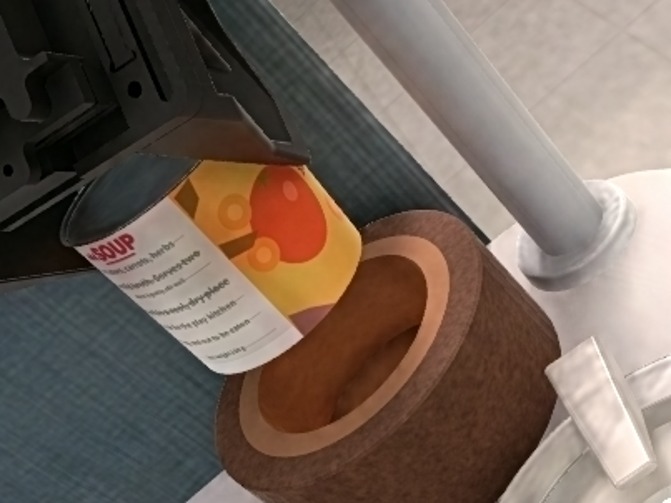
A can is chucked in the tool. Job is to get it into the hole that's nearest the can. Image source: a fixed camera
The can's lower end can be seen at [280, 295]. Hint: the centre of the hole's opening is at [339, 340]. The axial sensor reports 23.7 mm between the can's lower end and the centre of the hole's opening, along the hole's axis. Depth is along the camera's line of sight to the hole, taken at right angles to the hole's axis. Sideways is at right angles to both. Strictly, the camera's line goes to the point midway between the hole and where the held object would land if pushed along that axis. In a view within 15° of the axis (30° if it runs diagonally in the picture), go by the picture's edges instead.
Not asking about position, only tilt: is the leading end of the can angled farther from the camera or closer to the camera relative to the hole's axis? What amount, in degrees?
Closer, 2 degrees
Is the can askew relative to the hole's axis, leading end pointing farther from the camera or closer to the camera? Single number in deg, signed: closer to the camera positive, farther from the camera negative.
2
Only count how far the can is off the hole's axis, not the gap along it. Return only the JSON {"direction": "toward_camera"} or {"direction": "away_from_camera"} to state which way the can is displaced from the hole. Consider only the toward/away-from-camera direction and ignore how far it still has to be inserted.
{"direction": "away_from_camera"}
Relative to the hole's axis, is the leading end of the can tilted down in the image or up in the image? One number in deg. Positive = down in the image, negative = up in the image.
4
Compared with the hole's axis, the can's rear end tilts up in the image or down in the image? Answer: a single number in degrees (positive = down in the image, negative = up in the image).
-4
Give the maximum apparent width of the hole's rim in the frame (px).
218 px
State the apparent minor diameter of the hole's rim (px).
113 px
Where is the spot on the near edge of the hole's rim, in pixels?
[385, 381]
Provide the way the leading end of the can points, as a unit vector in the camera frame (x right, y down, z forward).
[0.57, 0.65, 0.50]
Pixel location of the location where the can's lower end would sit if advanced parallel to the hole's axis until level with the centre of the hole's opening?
[332, 341]
